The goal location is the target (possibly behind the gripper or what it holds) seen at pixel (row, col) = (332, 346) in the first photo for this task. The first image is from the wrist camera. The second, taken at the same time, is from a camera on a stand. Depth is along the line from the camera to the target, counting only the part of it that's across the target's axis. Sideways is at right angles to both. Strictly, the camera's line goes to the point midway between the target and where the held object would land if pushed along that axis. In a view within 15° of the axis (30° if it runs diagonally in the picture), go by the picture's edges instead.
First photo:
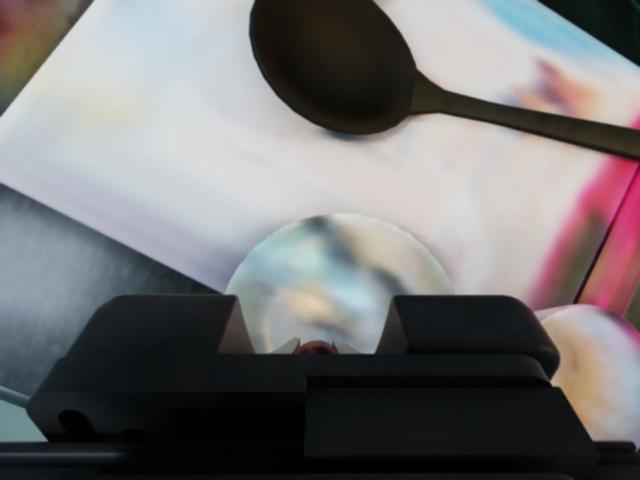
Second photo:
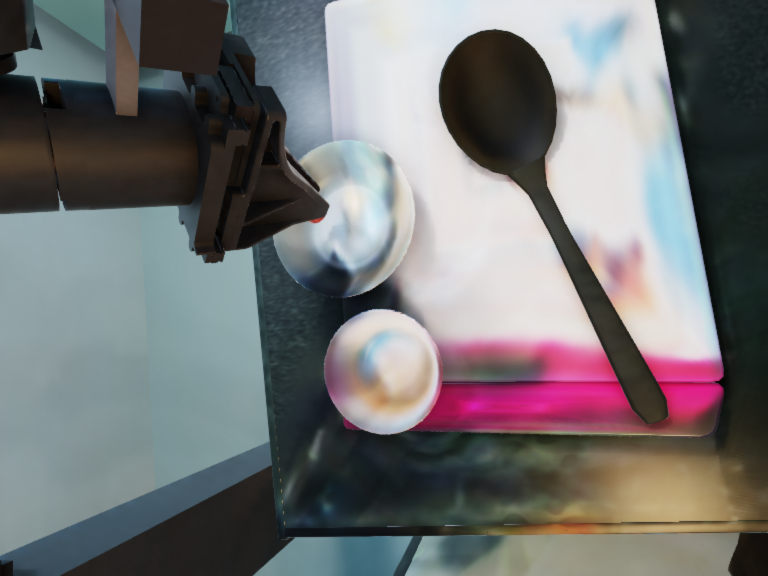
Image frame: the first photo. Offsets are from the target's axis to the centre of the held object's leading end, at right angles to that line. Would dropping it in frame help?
No

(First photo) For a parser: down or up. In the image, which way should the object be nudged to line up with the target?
up

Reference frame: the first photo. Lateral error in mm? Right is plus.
-15.1 mm

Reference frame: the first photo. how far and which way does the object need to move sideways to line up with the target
15.1 mm right
